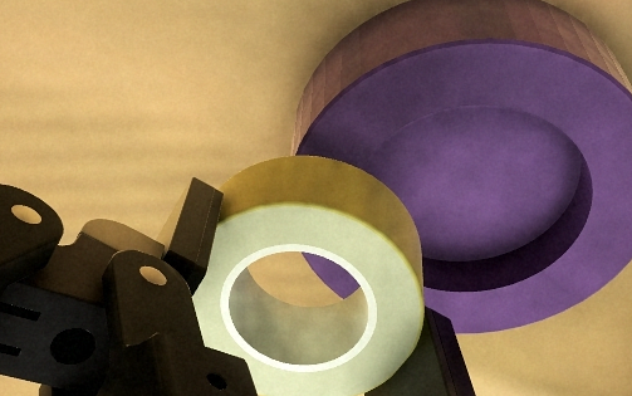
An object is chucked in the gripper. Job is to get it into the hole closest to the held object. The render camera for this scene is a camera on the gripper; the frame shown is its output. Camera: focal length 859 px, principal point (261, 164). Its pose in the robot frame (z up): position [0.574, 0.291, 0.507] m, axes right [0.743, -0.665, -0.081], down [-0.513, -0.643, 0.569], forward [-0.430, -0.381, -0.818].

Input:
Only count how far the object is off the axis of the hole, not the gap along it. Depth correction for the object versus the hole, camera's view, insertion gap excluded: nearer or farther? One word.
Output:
farther
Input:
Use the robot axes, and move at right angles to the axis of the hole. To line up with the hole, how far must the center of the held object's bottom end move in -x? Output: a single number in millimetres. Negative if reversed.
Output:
-24.9
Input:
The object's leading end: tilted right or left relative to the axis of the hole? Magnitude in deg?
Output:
Right, 2 degrees
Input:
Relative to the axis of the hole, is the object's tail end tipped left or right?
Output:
Left
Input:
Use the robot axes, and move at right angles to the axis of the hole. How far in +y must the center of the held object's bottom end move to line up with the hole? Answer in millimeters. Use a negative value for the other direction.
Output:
-24.3
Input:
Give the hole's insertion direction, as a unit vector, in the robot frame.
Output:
[0.00, 0.00, -1.00]
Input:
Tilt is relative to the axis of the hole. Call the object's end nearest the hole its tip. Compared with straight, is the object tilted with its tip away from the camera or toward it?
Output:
It's tilted with its tip away from the camera.
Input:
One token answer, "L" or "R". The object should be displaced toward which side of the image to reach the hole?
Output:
R
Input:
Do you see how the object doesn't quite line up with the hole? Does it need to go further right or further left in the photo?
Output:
It needs to go further right.
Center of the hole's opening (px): (470, 205)
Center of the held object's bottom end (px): (306, 255)
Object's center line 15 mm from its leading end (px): (299, 300)
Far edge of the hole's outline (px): (470, 292)
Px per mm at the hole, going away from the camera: 3.6
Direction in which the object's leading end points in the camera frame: [0.14, -0.46, 0.88]
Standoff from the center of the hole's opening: 20.9 mm
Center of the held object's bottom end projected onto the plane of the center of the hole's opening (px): (310, 192)
